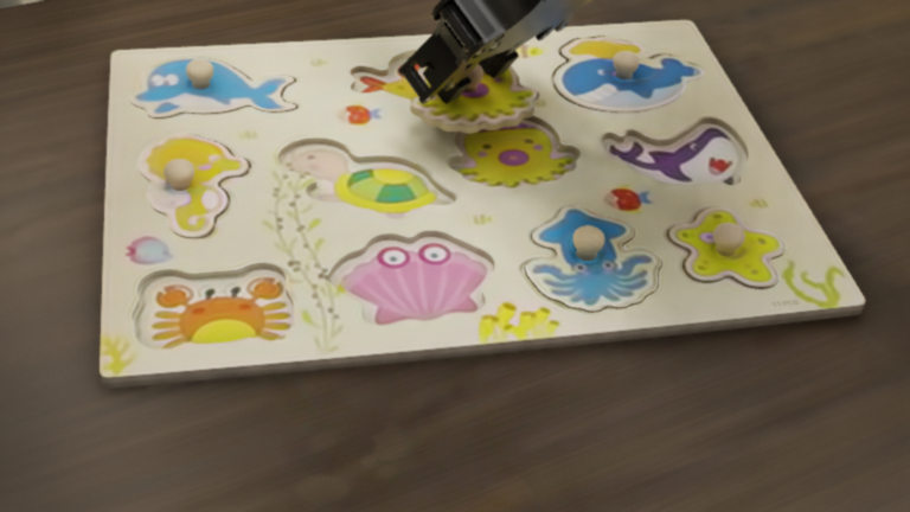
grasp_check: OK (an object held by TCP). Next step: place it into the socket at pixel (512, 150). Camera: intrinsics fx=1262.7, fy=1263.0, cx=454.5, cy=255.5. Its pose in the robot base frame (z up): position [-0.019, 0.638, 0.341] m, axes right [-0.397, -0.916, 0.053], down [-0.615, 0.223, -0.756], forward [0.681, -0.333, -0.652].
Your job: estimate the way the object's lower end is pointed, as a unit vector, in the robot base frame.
[0.07, -0.01, -1.00]
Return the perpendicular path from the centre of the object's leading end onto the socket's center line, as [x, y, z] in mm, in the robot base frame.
[-28.8, -8.0, 0.0]
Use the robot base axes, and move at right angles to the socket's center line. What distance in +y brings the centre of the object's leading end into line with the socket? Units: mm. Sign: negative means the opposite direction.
-8.0
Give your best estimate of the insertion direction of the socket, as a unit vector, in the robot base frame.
[0.00, 0.00, -1.00]
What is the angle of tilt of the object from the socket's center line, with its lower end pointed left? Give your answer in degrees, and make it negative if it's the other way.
+1
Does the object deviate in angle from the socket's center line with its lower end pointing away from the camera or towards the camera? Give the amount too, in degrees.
away, 3 degrees
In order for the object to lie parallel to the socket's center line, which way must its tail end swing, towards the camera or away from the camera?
away
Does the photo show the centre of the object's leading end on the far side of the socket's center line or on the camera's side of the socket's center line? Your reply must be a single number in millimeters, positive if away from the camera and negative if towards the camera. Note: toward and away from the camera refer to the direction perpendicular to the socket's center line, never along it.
+21.8
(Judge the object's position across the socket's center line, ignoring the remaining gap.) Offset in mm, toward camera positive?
-21.8 mm
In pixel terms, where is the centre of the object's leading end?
(471, 96)
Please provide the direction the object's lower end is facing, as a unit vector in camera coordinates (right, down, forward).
[-0.07, 0.71, 0.70]
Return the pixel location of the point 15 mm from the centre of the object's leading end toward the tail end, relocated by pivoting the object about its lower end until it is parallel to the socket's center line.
(473, 68)
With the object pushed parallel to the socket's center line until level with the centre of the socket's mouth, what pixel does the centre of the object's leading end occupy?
(470, 119)
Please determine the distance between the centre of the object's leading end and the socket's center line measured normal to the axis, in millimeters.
29.9 mm
